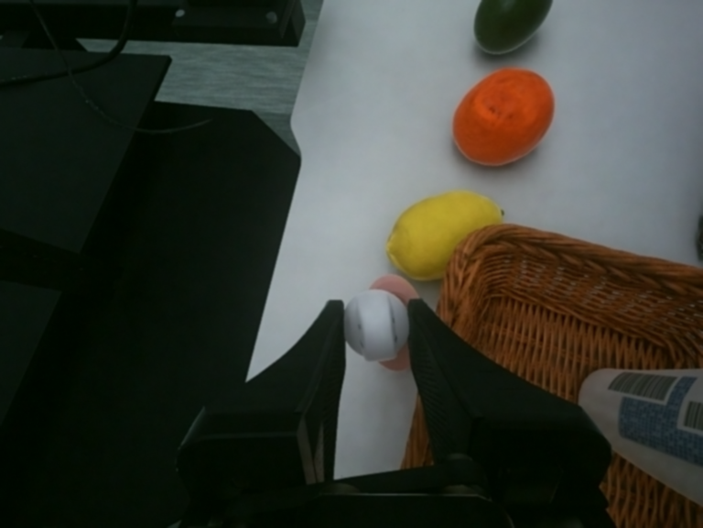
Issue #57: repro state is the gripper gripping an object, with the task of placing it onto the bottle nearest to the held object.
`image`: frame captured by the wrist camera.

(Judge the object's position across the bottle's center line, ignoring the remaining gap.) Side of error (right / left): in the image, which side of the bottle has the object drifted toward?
Left

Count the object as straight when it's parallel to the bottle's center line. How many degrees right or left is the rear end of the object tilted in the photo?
5° right.

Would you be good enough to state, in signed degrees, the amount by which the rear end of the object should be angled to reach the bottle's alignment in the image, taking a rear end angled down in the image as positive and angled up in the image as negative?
-22°

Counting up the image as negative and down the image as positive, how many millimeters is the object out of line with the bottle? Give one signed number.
+6.5 mm

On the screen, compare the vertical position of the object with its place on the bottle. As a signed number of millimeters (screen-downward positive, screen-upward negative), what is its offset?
+6.5 mm

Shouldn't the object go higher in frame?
Yes
